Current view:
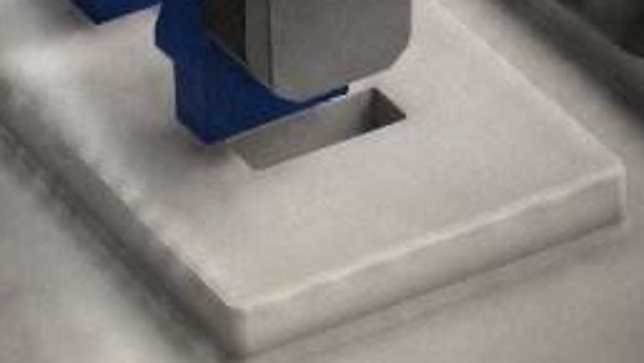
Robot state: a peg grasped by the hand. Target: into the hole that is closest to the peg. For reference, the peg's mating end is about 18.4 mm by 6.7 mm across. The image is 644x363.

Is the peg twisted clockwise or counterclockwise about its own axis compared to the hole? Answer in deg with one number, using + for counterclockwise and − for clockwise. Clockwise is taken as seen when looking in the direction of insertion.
2
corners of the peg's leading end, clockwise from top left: (175, 117), (316, 65), (349, 92), (207, 145)
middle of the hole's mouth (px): (315, 127)
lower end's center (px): (262, 105)
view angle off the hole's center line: 56°

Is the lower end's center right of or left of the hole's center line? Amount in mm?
5.7 mm left

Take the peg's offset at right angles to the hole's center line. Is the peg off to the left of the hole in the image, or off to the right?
It's off to the left.

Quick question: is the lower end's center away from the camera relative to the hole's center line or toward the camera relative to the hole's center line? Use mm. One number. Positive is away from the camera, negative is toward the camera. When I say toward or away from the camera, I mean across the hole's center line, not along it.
0.9

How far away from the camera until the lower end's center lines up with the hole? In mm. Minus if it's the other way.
-0.9

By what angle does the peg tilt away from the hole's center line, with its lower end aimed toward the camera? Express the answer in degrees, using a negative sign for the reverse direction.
1
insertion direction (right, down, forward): [0.08, 0.83, 0.56]
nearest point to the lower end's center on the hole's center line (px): (314, 107)
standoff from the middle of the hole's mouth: 2.7 mm
